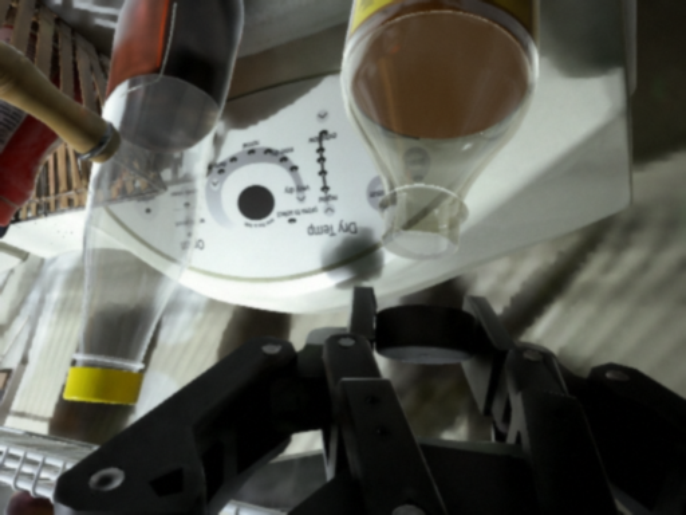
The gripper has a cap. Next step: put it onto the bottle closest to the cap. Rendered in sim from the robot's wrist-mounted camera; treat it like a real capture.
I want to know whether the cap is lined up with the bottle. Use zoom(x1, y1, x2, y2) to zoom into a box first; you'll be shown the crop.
zoom(320, 200, 520, 400)
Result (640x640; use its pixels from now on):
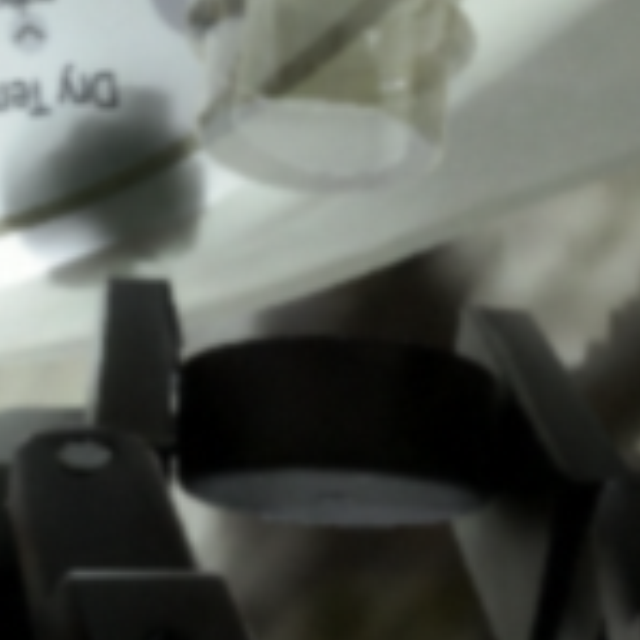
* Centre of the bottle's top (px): x=315, y=150
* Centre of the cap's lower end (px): x=334, y=378
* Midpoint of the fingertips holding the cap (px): x=307, y=370
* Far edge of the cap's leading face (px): x=329, y=415
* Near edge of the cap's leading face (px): x=340, y=333
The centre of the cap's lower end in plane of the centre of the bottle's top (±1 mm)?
No
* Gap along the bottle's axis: 22 mm
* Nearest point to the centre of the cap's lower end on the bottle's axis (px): x=295, y=360
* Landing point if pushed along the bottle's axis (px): x=352, y=172
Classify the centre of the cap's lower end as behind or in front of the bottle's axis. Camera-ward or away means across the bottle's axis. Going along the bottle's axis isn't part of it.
Behind
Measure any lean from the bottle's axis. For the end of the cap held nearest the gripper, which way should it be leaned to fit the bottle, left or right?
left
